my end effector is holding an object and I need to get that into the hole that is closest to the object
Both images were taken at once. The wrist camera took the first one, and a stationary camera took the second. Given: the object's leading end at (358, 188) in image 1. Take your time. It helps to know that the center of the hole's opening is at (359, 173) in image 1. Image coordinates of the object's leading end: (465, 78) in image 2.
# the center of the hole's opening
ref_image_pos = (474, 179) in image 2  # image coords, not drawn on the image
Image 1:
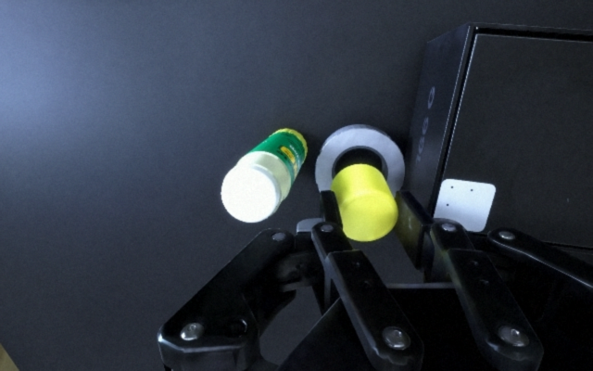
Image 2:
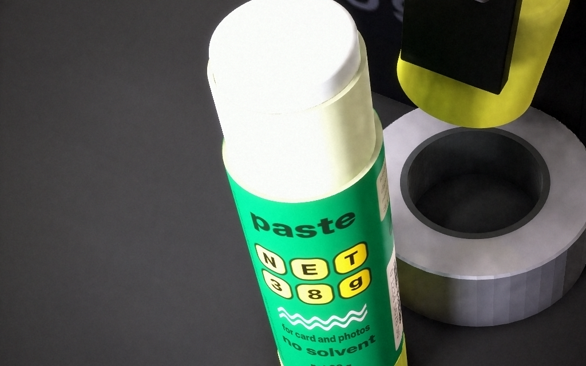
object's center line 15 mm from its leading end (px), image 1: (362, 202)
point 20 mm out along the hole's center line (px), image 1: (361, 181)
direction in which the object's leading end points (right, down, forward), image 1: [0.01, -0.48, 0.88]
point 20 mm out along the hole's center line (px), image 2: (474, 125)
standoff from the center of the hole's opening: 37.9 mm
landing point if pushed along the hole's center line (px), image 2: (466, 186)
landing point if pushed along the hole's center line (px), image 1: (355, 171)
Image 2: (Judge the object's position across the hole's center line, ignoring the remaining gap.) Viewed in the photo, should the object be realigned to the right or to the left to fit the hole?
Right
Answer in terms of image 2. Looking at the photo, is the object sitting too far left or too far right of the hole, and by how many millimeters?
Too far left, 1.9 mm
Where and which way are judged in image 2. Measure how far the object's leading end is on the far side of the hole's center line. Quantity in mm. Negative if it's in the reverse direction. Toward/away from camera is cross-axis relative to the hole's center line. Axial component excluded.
-2.3
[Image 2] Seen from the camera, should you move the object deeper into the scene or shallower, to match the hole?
Deeper
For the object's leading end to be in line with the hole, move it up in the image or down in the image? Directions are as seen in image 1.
down
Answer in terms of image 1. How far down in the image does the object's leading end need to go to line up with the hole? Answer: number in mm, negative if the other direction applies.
0.9
